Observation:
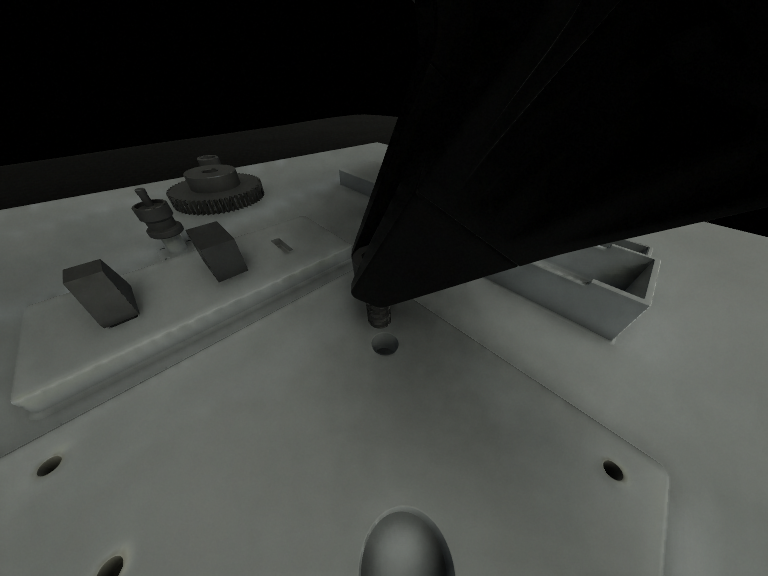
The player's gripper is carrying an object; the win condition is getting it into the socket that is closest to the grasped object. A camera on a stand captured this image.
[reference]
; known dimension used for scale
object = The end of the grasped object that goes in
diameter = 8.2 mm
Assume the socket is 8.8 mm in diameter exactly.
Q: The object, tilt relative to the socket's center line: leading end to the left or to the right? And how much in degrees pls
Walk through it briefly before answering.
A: Leading end at (379, 320)
10 mm back along its center line: (377, 300)
If it were straight, that would be at (379, 300)
The difference has a component of 1.9 px to the left
At about 2.99 px/mm, that's 1.9 / 2.99 = 0.6 mm
Its rear end leans asin(0.6 / 10) = 3° that way, so its leading end points to the right
Answer: Right, 3 degrees
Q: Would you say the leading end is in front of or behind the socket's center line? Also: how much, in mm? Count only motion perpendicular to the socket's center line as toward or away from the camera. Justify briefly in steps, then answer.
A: Leading end at (379, 320), socket at (384, 343)
Gap along the axis ≈ 0.5 mm
Pushed straight in, it lands at (379, 321)
Its miss has a component of 21.9 px away from the viewer
Scale that way ≈ 2.3 px/mm
Offset = 21.9 / 2.3 = 9.5 mm
Answer: Behind, 9.5 mm
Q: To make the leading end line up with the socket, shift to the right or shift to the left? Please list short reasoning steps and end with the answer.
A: Leading end at (379, 320), socket at (384, 343)
Gap along the axis ≈ 0.5 mm
Pushed straight in, it lands at (379, 321)
Its miss has a component of 5.9 px to the left
Scale that way ≈ 2.87 px/mm
Offset = 5.9 / 2.87 = 2.1 mm
Answer: Right
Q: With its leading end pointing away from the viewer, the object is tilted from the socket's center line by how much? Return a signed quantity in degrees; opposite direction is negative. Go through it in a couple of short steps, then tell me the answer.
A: If it were straight, the object would be seen about 40° from end-on
It's seen about 41° from end-on
Its rear end leans 41 - 40 = 1° away from the viewer, so its leading end points toward the viewer
Answer: -1
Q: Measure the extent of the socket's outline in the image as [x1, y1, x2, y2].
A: [371, 332, 398, 354]
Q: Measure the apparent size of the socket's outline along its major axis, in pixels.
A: 27 px
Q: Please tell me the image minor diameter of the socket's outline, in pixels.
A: 22 px
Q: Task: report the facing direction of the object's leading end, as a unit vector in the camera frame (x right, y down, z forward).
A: [0.04, 0.75, 0.66]
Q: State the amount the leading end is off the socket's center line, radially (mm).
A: 9.7 mm
